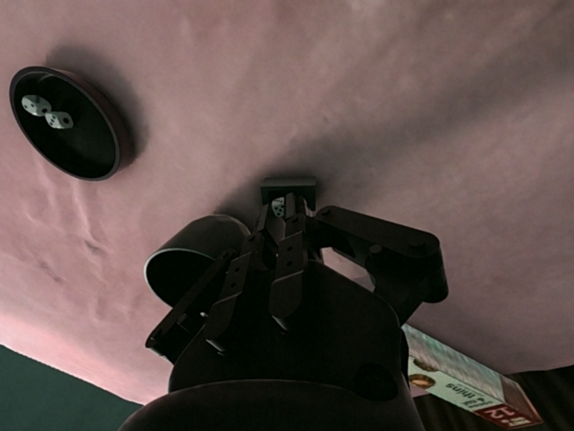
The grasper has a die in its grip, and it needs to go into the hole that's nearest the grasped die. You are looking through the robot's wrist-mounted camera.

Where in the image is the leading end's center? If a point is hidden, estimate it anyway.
(280, 203)
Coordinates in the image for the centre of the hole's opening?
(276, 198)
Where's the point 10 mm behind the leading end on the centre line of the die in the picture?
(280, 209)
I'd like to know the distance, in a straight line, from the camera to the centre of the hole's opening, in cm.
16.6 cm
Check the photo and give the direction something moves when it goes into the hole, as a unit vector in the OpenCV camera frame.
[0.12, -0.50, 0.86]
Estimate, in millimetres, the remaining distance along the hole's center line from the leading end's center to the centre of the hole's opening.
3.9 mm
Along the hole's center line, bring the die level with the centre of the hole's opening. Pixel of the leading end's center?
(281, 201)
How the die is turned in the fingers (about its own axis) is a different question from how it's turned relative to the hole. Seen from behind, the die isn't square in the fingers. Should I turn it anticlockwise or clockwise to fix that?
anticlockwise
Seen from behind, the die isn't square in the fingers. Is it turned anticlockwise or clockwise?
clockwise
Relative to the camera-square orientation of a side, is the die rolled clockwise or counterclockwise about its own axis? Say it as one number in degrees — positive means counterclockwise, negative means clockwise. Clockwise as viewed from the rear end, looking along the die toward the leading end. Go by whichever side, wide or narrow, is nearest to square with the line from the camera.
+23.4
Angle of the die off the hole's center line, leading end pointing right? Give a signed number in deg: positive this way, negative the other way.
-6.4
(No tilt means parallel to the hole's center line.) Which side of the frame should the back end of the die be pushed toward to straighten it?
Left
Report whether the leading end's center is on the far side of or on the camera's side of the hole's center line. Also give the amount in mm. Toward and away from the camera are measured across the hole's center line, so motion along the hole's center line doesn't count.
0.9 mm to the far side
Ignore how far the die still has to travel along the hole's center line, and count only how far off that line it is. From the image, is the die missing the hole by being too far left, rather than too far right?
No
